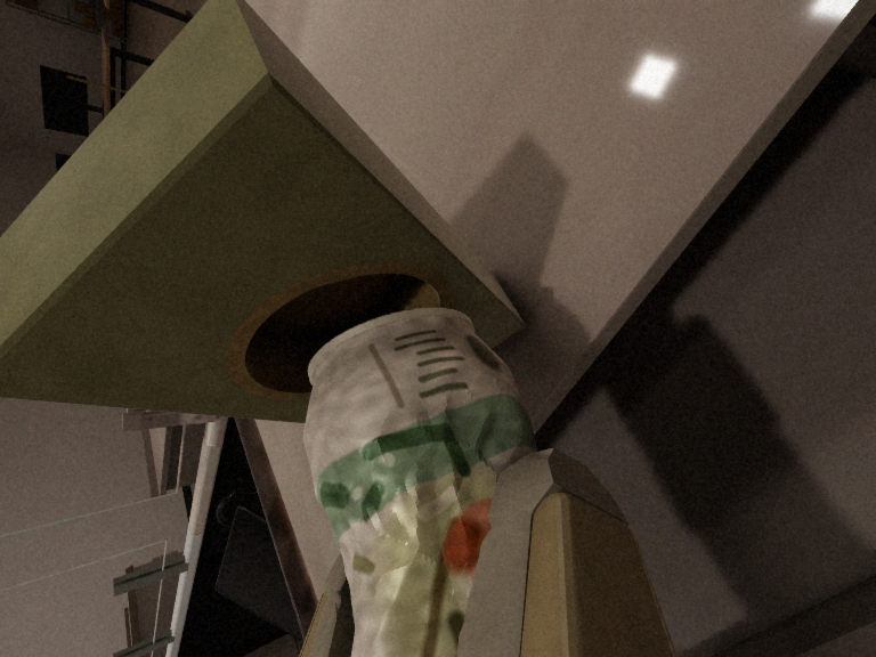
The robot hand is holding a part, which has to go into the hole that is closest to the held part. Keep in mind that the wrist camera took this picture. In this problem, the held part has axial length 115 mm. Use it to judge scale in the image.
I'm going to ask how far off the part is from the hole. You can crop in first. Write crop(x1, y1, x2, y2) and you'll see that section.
crop(130, 167, 620, 657)
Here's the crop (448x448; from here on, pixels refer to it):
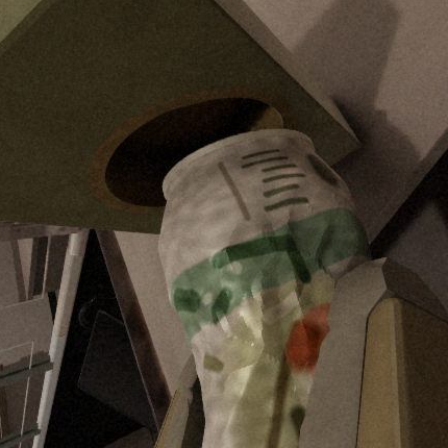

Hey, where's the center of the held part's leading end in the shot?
(240, 169)

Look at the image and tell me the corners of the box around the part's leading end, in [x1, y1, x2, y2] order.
[162, 127, 312, 201]

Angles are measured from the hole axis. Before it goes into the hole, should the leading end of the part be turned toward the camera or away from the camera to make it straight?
away

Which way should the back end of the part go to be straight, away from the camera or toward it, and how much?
Toward the camera, 4 degrees.

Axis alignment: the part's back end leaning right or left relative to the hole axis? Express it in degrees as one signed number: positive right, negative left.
-6

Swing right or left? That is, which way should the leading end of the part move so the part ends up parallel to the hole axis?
Left

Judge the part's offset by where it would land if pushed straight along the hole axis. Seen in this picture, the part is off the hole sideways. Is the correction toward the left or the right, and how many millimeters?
Toward the left, 11.2 mm

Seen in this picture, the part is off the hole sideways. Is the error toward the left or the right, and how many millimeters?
Toward the right, 11.2 mm

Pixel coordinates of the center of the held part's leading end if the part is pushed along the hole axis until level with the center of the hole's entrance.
(230, 146)

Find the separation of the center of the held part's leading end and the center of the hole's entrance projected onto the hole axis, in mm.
10.5 mm

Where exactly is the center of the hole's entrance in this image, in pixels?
(202, 158)

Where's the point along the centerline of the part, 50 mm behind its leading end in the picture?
(286, 312)

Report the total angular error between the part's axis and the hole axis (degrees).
7°
